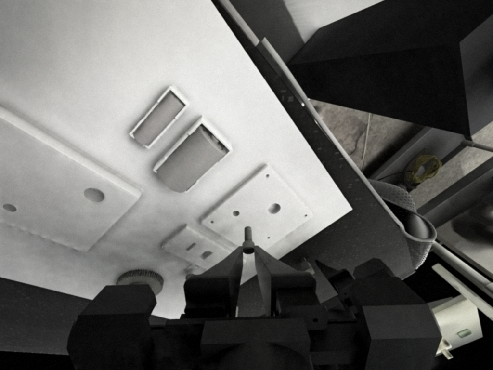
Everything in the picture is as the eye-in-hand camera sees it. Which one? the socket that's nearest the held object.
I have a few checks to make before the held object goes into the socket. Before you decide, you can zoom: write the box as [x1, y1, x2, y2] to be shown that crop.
[190, 170, 290, 270]
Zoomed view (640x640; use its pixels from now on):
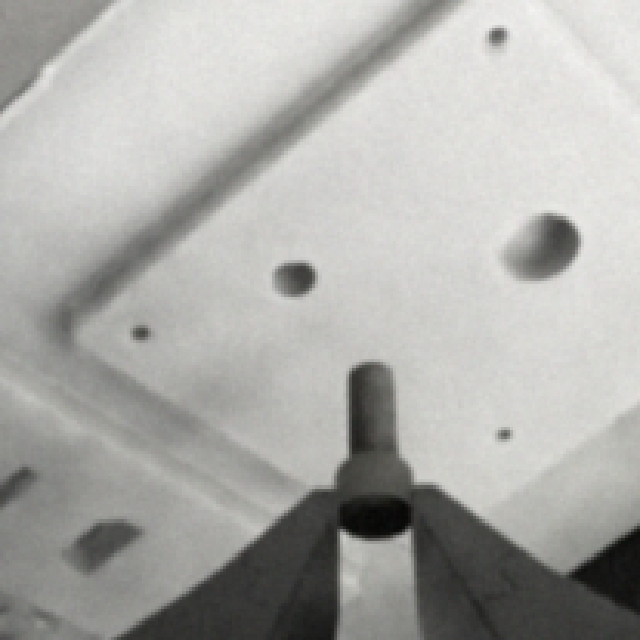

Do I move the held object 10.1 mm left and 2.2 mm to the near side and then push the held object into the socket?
Not yet. Tilt the held object's back end 9 deg right and 3 deg to the near side, pivoting on its leading end. Then make that move, and guide it straight in.

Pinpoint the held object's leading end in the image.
(370, 376)

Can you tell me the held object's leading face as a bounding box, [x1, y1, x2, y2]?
[348, 361, 393, 391]

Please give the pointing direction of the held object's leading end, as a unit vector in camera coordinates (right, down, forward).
[-0.02, -0.58, 0.81]

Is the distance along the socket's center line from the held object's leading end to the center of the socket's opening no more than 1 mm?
no

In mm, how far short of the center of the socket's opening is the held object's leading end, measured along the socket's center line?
27.4 mm

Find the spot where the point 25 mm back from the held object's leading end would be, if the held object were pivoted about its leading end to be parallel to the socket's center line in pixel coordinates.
(399, 490)

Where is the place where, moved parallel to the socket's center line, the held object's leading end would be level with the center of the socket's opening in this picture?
(345, 276)

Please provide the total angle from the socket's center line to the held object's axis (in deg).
10 deg
